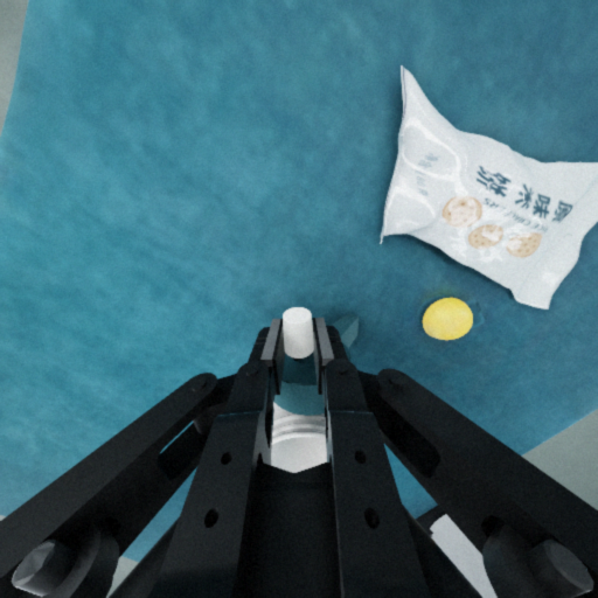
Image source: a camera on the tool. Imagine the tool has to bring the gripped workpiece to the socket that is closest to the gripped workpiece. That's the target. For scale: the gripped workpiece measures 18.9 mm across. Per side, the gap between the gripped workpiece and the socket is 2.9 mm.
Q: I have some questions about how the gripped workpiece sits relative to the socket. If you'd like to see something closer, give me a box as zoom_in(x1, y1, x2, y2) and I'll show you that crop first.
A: zoom_in(210, 280, 370, 440)
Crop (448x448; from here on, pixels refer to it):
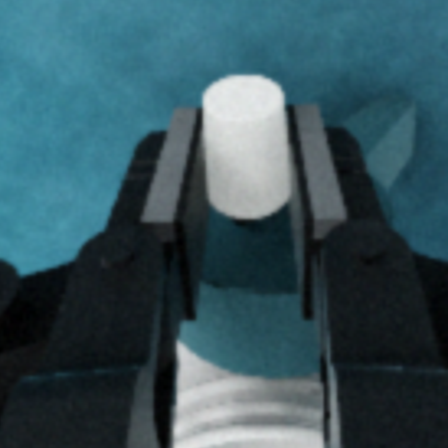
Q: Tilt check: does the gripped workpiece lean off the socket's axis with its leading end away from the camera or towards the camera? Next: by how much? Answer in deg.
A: Away, 13°
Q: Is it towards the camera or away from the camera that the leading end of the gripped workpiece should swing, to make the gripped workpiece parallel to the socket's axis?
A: Towards
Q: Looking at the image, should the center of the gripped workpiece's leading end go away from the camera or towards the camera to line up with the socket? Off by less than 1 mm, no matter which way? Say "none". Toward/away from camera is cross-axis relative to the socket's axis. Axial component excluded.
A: Away
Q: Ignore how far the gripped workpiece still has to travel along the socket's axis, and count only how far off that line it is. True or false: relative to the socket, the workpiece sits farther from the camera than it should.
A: False
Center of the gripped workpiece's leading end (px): (249, 186)
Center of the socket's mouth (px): (271, 202)
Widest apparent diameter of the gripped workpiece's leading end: 86 px
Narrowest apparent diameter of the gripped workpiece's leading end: 63 px
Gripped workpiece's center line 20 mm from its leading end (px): (244, 113)
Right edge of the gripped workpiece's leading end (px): (292, 184)
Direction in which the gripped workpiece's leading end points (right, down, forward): [0.05, 0.86, 0.51]
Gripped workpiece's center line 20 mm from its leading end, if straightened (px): (244, 102)
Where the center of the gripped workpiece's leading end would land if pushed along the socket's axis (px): (252, 243)
